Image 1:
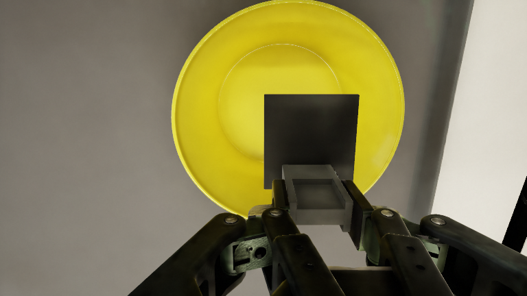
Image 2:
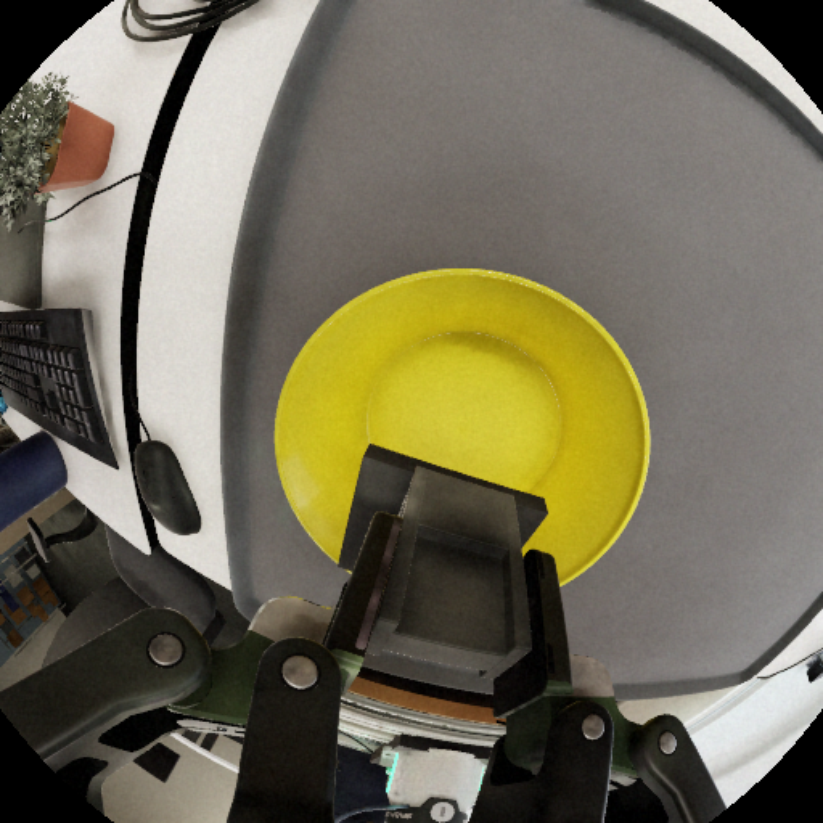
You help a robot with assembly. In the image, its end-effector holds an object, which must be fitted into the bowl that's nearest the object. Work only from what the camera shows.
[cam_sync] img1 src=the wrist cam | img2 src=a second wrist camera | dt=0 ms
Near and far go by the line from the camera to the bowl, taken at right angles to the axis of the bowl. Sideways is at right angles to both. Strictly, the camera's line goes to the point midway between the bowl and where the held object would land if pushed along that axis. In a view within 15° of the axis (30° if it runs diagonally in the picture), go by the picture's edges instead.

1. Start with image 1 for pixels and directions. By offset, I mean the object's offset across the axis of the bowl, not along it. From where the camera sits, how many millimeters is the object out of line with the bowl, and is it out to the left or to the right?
8.0 mm, to the right

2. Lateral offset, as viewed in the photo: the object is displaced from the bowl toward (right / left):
Right

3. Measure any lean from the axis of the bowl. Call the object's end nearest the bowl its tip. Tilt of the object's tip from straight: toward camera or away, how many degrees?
Away, 4°

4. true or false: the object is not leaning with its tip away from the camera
false
